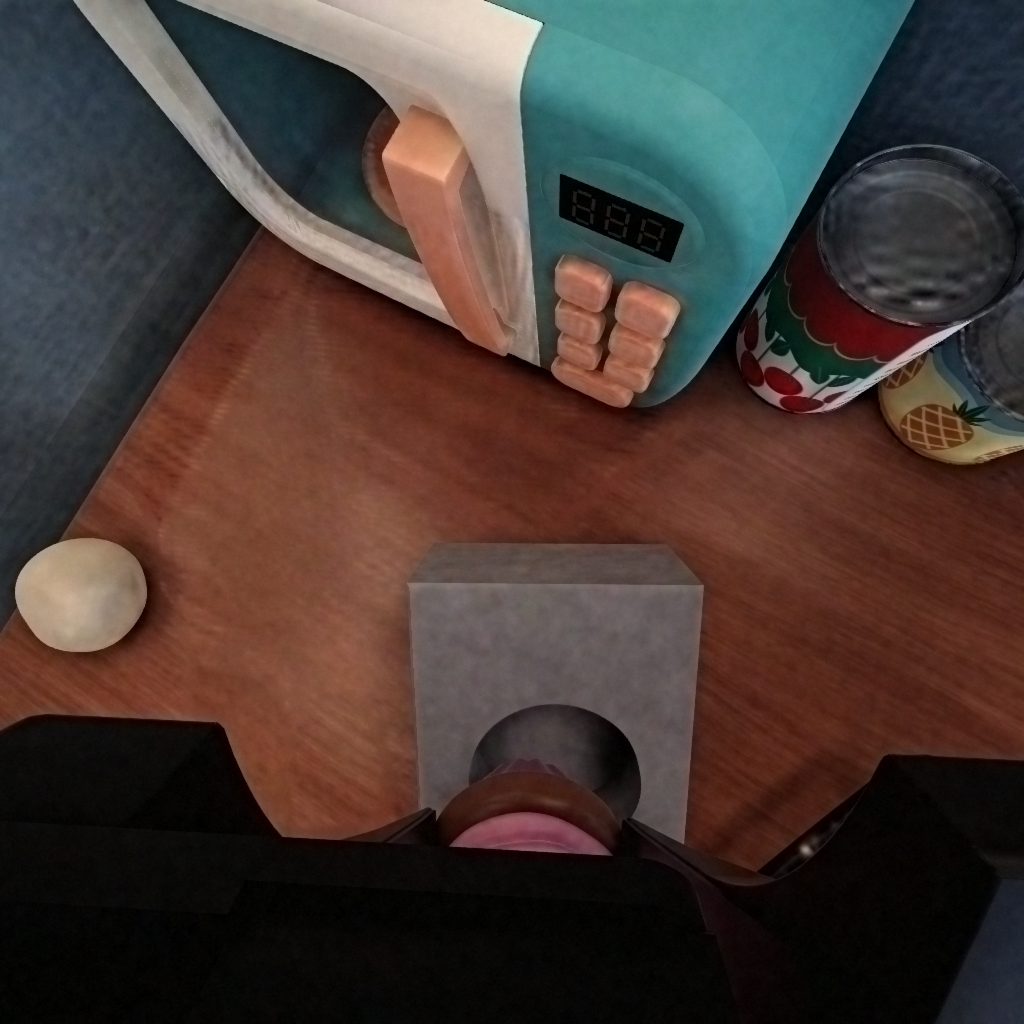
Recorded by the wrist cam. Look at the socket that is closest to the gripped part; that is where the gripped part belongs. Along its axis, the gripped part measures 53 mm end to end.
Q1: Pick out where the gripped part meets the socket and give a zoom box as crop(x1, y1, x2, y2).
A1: crop(340, 650, 700, 1010)
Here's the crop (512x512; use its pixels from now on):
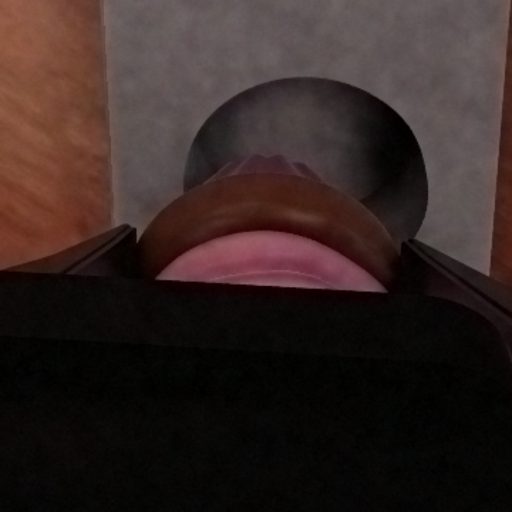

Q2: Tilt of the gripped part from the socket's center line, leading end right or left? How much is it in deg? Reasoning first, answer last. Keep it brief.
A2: Leading end at (267, 205)
10 mm back along its center line: (266, 243)
If it were straight, that would be at (266, 243)
The difference has a component of 0.5 px right
At about 5.02 px/mm, that's 0.5 / 5.02 = 0.1 mm
Its rear end leans asin(0.1 / 10) = 1° that way, so its leading end points left
=> left, 1°

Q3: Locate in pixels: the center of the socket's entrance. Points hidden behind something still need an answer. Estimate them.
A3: (305, 187)

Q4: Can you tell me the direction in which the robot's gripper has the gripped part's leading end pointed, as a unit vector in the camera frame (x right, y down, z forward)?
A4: [0.03, -0.23, 0.97]

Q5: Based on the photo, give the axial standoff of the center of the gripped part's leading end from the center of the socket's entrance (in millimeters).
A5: 5.8 mm

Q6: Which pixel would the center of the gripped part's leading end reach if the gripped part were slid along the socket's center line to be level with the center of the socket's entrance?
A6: (267, 186)
